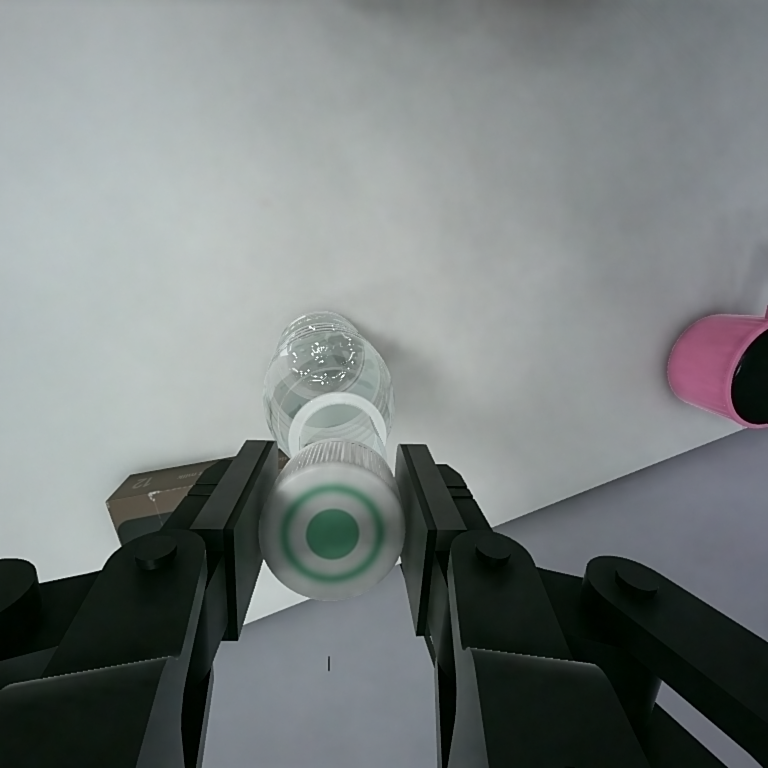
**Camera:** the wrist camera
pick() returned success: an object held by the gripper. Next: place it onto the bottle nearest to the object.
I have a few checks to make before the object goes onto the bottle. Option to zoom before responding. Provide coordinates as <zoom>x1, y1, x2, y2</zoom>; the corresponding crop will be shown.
<zoom>230, 400, 450, 620</zoom>
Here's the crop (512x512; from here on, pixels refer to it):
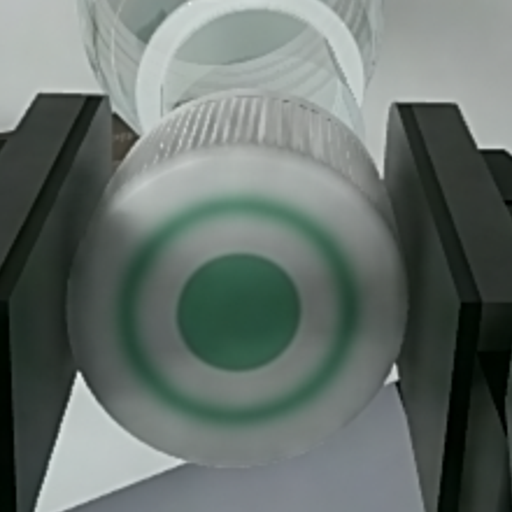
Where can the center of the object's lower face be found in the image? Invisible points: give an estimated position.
[249, 223]
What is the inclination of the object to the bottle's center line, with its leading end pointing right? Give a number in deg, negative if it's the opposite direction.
5.6
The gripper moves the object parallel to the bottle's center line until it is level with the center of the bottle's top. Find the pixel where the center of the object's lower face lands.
[239, 163]
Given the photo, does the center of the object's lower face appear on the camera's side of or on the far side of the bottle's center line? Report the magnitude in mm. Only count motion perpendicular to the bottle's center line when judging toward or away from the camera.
far side, 0.9 mm
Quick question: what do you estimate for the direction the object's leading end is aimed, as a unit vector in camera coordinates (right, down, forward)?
[-0.08, -0.11, 0.99]
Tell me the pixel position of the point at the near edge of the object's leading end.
[226, 89]
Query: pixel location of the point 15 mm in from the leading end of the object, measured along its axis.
[242, 287]
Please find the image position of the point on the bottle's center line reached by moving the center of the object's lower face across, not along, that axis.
[278, 209]
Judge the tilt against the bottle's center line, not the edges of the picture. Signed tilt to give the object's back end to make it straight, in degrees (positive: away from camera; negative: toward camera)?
+10.0°
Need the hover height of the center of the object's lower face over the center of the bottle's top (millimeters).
13.9 mm
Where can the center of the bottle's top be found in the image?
[265, 151]
